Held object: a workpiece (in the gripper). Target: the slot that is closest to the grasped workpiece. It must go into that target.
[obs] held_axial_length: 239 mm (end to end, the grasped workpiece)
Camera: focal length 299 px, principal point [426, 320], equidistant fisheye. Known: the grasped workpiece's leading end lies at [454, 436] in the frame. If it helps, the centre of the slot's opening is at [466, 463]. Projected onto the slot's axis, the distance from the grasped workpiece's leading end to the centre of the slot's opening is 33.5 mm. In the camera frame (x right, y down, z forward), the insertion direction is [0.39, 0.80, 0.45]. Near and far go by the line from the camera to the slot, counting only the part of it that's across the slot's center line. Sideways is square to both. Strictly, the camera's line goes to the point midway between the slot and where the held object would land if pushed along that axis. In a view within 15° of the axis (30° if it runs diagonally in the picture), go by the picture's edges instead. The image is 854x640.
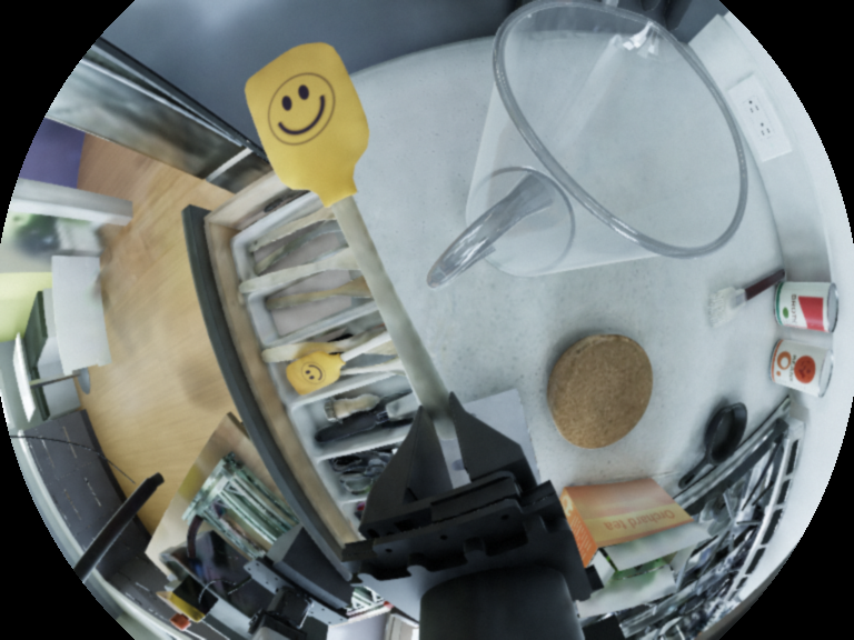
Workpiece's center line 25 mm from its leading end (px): [440, 408]
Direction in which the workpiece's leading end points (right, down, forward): [0.38, 0.86, 0.34]
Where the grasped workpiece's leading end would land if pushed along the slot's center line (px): [470, 462]
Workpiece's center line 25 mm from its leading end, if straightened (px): [440, 412]

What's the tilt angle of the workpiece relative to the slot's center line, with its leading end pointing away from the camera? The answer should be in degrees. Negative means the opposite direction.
-6.2
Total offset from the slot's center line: 3.0 mm
